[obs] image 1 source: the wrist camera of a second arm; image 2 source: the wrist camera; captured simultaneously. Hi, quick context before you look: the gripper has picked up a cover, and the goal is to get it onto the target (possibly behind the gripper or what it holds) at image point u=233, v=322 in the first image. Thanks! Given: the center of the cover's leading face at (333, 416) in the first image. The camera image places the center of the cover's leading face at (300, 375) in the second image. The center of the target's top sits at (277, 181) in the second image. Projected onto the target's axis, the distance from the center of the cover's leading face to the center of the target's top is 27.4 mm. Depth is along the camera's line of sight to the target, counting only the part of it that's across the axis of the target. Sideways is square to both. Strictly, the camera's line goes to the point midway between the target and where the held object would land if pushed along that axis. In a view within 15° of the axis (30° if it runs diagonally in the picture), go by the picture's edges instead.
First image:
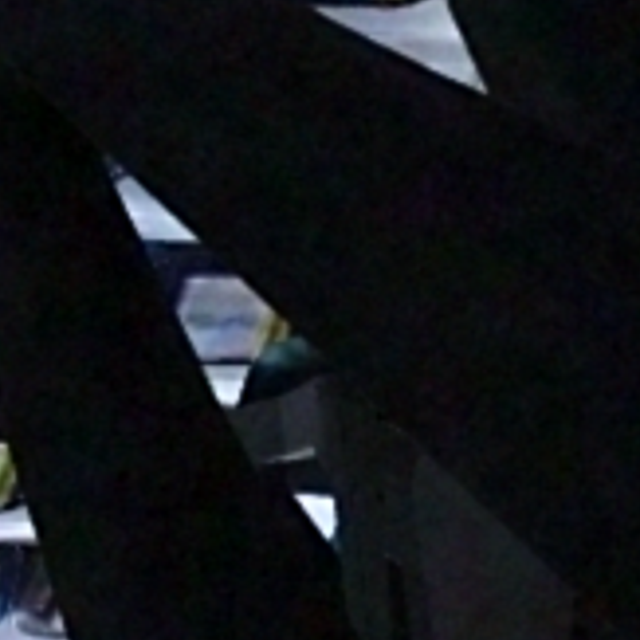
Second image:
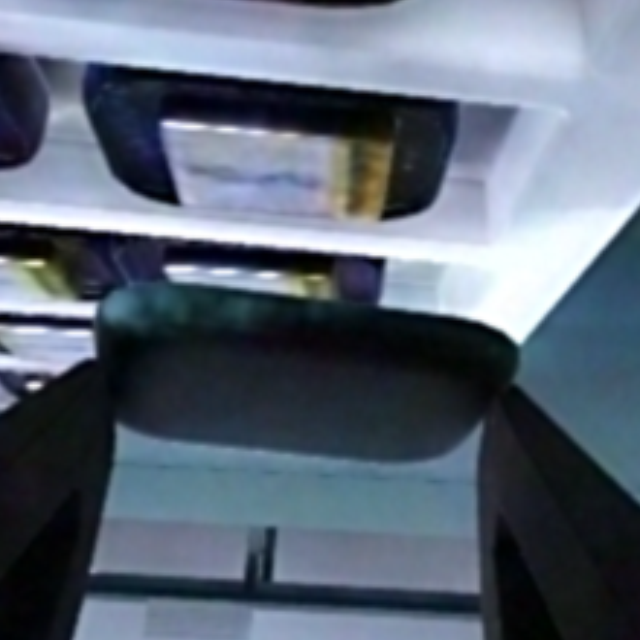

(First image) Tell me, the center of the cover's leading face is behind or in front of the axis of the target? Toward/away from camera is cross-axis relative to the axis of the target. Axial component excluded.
In front
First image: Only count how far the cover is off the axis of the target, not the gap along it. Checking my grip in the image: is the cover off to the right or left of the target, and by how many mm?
Right, 8.5 mm
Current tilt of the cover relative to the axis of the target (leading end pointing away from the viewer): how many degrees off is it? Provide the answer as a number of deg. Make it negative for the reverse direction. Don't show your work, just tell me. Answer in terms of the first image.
8
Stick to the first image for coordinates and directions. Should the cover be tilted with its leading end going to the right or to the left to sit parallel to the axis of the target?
Right
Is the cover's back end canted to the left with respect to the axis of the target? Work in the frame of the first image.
No
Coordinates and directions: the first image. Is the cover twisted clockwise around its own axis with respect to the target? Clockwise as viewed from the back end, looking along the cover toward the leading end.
Yes
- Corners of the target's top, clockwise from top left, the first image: (186, 282), (310, 281), (279, 362), (158, 363)
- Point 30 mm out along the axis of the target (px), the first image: (307, 450)
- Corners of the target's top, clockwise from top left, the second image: (152, 125), (395, 144), (380, 226), (178, 211)
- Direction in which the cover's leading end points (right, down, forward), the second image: [0.03, -0.82, 0.57]
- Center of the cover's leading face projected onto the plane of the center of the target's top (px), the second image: (319, 161)
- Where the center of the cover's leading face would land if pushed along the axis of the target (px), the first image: (264, 301)
